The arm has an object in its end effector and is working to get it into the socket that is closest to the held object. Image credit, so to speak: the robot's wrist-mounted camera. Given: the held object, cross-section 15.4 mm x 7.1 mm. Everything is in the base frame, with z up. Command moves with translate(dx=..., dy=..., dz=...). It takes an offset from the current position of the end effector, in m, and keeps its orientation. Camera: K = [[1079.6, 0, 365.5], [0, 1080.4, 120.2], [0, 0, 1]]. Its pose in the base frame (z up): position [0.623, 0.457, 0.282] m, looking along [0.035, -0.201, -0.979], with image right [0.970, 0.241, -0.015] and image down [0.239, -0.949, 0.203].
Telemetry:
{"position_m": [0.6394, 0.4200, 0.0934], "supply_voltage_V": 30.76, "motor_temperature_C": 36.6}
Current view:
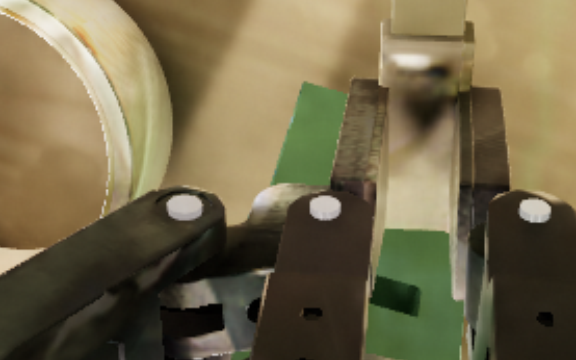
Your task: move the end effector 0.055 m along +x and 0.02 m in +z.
translate(dx=0.0550, dy=0.0000, dz=0.0200)
